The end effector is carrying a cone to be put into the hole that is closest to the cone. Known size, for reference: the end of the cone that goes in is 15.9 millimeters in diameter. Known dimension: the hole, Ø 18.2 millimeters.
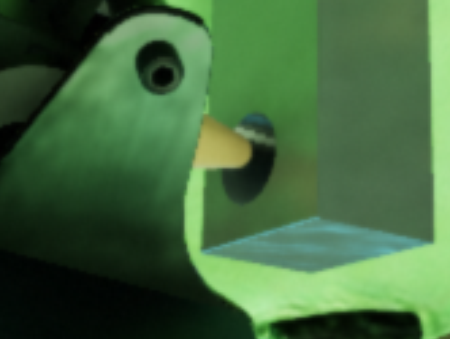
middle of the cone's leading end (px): [248, 154]
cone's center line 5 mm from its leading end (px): [227, 148]
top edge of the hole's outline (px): [258, 112]
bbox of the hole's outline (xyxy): [221, 112, 276, 204]
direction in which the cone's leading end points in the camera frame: [0.78, 0.25, 0.58]
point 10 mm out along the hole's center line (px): [204, 147]
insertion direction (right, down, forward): [0.81, 0.23, 0.54]
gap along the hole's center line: 2.5 mm
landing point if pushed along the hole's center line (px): [258, 157]

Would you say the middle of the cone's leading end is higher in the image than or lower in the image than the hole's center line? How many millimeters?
higher, 0.7 mm

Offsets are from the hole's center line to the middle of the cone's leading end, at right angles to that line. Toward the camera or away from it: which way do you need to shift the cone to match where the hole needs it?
Away

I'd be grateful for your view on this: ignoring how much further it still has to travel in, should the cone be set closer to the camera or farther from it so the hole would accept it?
farther
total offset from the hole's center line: 3.7 mm
